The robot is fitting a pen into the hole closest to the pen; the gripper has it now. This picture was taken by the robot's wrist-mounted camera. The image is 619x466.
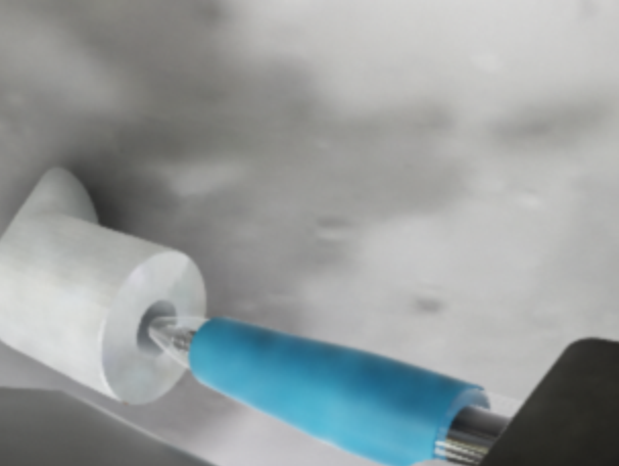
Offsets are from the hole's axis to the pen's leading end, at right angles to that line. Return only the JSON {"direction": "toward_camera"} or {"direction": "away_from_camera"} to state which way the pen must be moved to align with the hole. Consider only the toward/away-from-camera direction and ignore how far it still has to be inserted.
{"direction": "away_from_camera"}
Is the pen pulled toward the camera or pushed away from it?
pulled
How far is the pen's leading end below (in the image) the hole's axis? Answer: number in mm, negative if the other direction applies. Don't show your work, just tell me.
0
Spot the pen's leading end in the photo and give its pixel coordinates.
(157, 328)
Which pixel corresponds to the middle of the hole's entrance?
(157, 329)
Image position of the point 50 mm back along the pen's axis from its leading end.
(429, 425)
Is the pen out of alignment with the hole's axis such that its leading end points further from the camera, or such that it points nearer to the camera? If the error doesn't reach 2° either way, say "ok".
Further
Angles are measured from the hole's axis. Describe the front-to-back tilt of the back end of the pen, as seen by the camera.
Leaning toward the camera
